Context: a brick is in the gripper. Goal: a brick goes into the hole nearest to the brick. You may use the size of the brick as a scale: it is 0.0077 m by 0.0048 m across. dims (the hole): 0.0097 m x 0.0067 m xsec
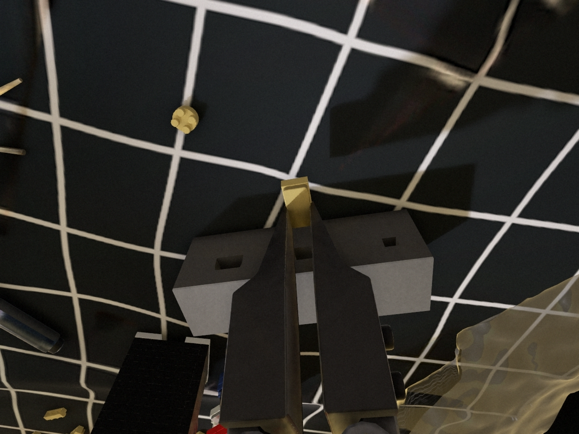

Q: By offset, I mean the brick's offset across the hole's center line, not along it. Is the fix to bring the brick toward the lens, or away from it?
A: Away from the lens, 3.2 mm.
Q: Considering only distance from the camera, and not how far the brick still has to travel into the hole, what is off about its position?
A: It is too close to the camera
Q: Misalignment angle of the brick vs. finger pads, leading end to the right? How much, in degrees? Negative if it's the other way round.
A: 0
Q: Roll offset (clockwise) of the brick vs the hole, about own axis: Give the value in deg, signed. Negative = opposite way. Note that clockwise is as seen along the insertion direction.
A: 0
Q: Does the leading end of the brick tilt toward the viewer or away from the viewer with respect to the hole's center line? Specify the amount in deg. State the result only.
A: away, 9 deg
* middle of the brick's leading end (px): (302, 222)
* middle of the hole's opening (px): (308, 252)
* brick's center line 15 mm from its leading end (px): (294, 184)
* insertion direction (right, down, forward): [0.16, 0.84, 0.52]
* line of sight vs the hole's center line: 52 deg
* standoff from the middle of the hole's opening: 14.3 mm
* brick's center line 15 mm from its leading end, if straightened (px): (295, 180)
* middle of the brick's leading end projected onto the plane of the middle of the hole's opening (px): (308, 258)
